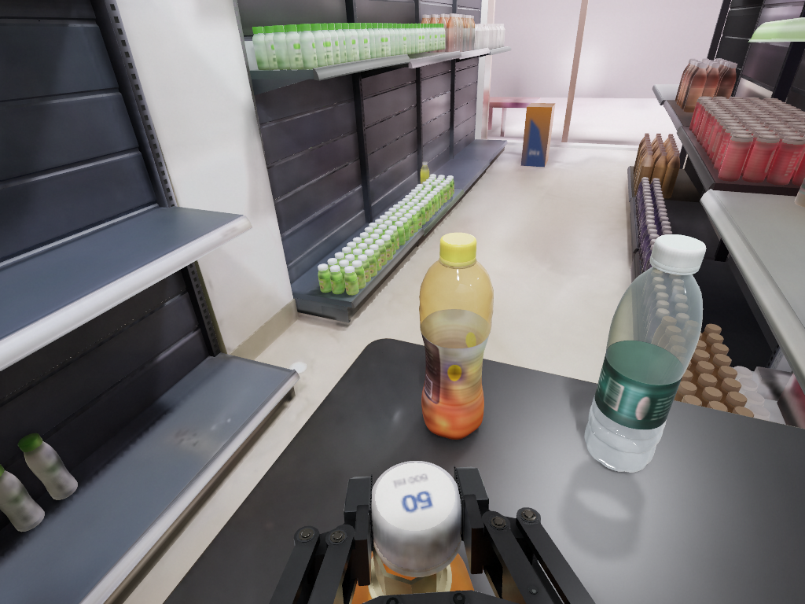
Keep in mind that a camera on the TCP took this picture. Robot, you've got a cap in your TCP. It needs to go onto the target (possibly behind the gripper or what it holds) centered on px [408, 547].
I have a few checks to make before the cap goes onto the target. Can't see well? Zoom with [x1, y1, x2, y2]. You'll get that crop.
[330, 424, 510, 604]
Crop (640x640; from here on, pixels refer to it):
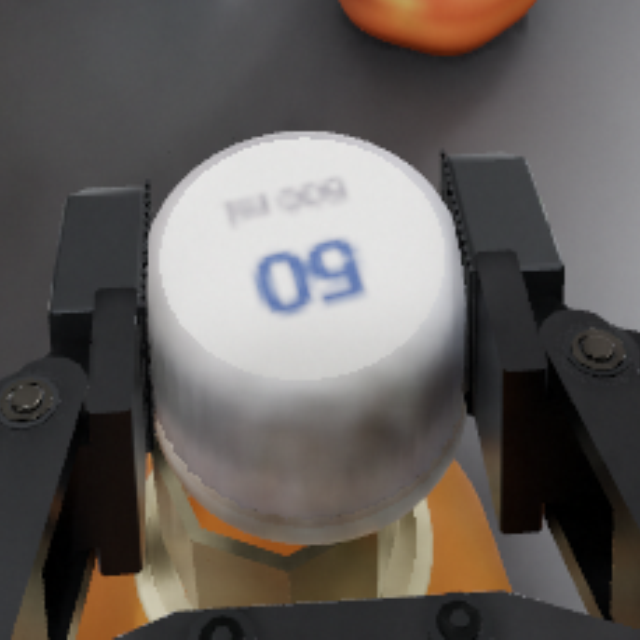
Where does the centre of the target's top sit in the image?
(276,437)
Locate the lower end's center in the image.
(309,387)
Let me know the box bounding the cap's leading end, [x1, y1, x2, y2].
[152, 255, 467, 545]
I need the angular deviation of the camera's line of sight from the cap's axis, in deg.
35.1
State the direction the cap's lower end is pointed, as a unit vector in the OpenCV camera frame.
[0.05, 0.89, 0.46]
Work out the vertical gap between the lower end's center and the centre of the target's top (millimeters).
8
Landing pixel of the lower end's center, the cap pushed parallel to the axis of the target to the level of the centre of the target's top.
(310,433)
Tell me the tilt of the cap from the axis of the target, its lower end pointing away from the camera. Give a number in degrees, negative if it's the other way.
-4.0
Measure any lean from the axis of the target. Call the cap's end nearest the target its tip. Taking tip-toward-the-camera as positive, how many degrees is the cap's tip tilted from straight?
4.0 degrees
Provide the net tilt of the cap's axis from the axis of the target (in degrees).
4.1
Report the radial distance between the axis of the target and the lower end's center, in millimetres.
4
